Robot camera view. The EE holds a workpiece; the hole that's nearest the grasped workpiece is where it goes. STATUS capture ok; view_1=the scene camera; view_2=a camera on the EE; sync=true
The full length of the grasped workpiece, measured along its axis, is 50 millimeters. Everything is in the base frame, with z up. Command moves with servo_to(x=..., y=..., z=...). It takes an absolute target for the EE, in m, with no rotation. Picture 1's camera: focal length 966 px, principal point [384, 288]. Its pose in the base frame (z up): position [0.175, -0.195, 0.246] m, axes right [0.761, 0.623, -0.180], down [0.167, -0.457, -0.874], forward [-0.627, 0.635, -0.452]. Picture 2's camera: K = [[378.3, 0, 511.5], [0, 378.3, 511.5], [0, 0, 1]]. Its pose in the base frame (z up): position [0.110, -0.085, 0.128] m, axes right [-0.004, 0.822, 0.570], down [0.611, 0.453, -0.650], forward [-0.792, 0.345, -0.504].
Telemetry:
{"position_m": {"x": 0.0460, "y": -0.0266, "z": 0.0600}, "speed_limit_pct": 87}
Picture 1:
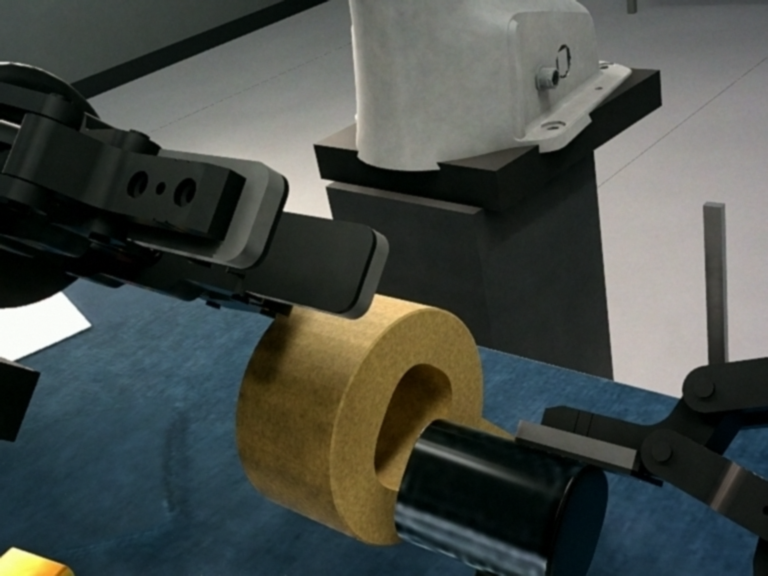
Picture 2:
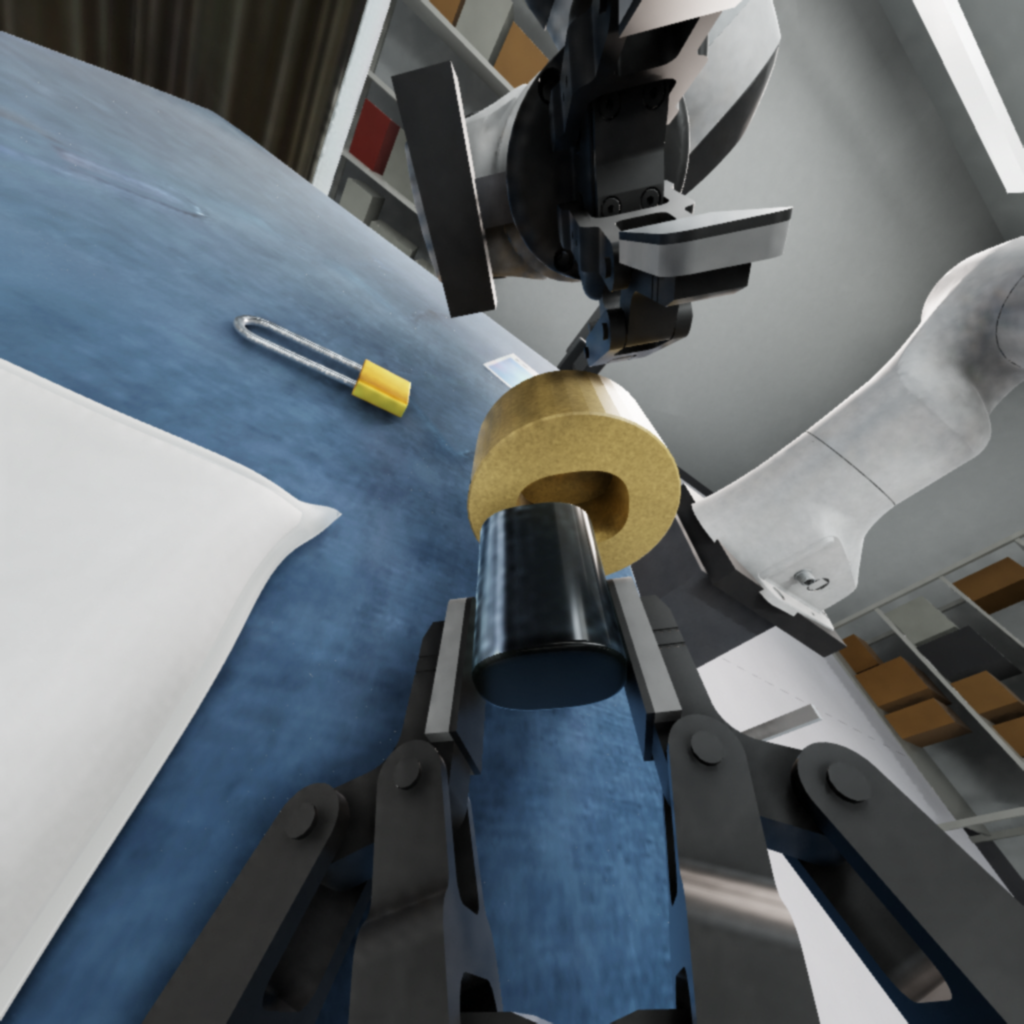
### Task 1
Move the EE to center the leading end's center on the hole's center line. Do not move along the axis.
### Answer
servo_to(x=0.0460, y=-0.0178, z=0.0703)
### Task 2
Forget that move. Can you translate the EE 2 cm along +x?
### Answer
servo_to(x=0.0660, y=-0.0266, z=0.0600)
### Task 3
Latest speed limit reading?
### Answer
87%
